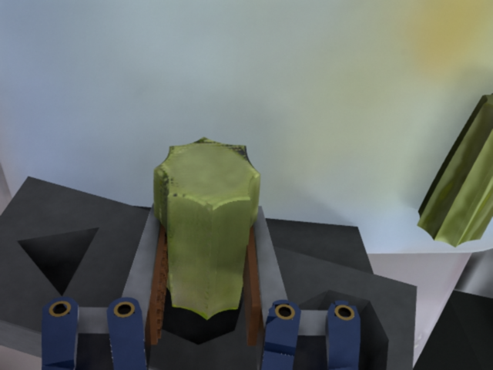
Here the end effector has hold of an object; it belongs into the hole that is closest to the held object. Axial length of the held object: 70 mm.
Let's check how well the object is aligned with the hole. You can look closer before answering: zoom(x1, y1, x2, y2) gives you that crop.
zoom(110, 110, 370, 370)
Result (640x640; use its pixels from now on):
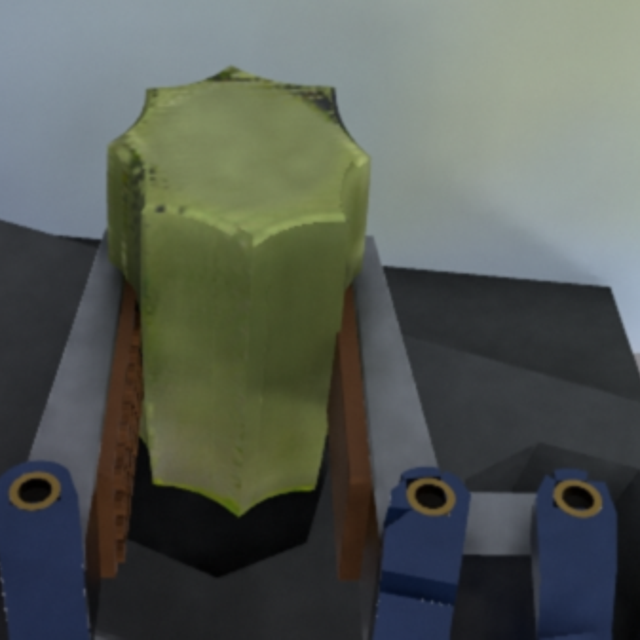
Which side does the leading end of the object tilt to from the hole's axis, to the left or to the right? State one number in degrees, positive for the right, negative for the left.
1
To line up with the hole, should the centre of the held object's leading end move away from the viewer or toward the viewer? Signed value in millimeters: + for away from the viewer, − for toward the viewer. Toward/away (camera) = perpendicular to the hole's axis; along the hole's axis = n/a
-4.3
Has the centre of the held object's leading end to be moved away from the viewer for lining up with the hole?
no
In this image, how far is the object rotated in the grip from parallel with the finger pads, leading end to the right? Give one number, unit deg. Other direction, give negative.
0
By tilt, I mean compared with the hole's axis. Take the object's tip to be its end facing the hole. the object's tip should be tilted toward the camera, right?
no
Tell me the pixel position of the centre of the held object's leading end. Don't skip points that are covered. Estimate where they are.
(235, 425)
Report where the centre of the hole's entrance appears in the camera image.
(215, 453)
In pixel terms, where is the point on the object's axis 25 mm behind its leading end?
(239, 340)
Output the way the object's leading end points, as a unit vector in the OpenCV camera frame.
[-0.08, 0.72, 0.69]
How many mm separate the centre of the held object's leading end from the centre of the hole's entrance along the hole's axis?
3.3 mm
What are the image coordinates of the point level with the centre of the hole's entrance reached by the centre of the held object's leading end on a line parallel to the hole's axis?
(235, 432)
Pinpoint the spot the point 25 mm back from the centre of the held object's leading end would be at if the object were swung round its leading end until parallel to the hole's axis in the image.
(240, 360)
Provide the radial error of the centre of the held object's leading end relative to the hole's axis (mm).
5.5
